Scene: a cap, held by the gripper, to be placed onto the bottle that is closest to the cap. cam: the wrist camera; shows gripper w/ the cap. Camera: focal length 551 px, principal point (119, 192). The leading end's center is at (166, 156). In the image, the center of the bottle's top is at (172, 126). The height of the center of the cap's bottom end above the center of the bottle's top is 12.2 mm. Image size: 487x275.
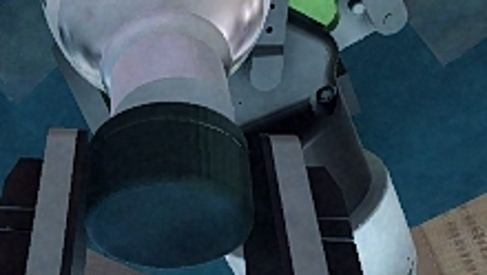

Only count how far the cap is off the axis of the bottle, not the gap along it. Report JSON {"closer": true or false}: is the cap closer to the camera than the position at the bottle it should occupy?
{"closer": true}

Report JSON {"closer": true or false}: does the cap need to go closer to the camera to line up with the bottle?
{"closer": false}

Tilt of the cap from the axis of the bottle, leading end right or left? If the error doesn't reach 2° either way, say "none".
Right

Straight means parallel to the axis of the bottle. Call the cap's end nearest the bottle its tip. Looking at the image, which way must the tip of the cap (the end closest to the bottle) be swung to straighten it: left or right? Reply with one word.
left

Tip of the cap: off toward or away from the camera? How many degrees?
Toward, 3°
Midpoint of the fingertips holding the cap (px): (168, 188)
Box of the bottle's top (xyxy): [111, 77, 233, 167]
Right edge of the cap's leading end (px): (248, 151)
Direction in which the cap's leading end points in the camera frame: [0.03, -0.81, 0.58]
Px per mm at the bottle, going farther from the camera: 3.3
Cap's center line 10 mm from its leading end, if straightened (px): (170, 195)
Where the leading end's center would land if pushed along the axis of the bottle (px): (162, 115)
